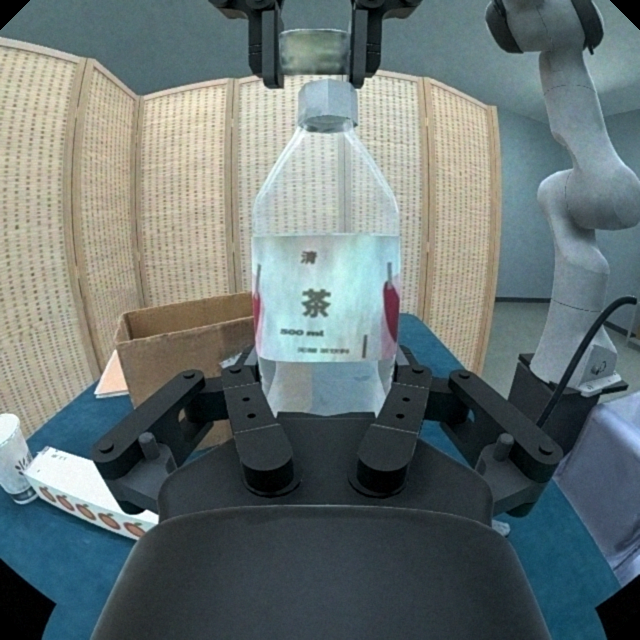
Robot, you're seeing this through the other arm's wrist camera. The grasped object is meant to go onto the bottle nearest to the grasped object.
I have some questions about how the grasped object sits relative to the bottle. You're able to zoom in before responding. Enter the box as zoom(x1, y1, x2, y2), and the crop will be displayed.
zoom(240, 0, 400, 160)
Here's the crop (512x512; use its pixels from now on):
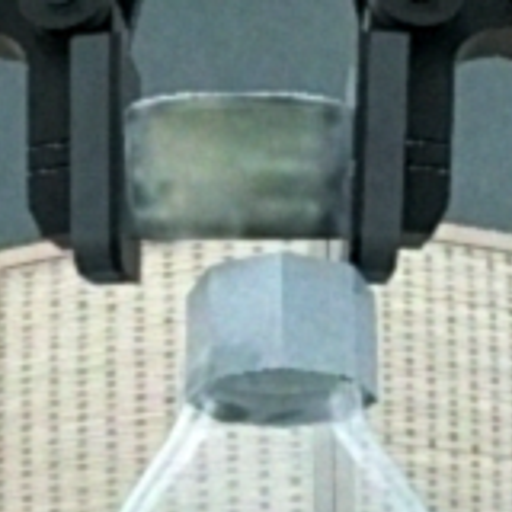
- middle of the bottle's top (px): (281, 292)
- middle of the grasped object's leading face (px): (238, 234)
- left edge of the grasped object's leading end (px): (125, 237)
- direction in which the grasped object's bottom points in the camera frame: [-0.01, 0.63, 0.78]
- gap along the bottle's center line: 10 mm
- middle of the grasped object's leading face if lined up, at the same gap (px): (280, 234)
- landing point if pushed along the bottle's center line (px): (239, 291)
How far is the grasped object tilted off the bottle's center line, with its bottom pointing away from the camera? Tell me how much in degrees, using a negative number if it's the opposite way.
33
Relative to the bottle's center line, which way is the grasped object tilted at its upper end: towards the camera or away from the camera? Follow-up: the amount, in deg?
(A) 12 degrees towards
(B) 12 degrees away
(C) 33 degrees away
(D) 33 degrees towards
D
